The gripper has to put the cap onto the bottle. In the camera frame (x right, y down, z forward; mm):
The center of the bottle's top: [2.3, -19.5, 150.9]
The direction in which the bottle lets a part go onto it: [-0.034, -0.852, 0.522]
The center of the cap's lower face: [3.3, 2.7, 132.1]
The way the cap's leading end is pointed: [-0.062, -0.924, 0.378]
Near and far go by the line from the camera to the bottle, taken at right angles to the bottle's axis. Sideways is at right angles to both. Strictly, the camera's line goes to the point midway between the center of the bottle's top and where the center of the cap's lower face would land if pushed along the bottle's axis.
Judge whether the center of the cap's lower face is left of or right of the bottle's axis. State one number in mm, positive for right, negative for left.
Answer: 0.3

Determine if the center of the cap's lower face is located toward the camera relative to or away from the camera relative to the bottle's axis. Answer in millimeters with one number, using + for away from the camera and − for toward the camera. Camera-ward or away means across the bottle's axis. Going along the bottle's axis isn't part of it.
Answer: -4.4

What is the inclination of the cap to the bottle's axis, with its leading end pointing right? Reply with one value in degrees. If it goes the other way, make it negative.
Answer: -1

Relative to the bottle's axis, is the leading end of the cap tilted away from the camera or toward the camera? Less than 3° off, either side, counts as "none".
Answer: toward
